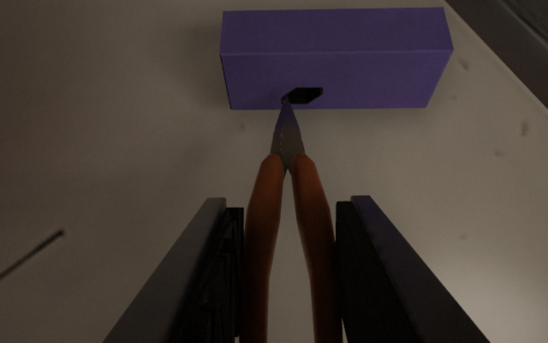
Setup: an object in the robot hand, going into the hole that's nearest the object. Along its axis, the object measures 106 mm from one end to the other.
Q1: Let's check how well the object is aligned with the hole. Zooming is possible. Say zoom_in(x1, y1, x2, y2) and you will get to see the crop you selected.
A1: zoom_in(230, 40, 370, 180)
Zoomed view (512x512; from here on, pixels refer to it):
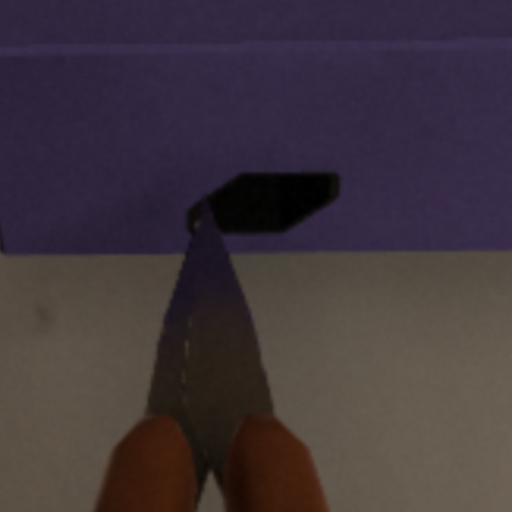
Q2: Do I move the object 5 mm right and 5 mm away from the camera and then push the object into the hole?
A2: Not yet. Swing the object's tail end 14 degrees away from the camera, pivoting on its leading end. Then make that move, and slide it straight in.
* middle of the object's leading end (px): (203, 200)
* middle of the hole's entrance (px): (262, 204)
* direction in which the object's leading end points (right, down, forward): [0.00, -0.75, 0.66]
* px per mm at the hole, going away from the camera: 7.5
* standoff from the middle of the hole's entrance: 4 mm
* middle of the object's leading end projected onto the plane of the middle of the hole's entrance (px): (203, 164)
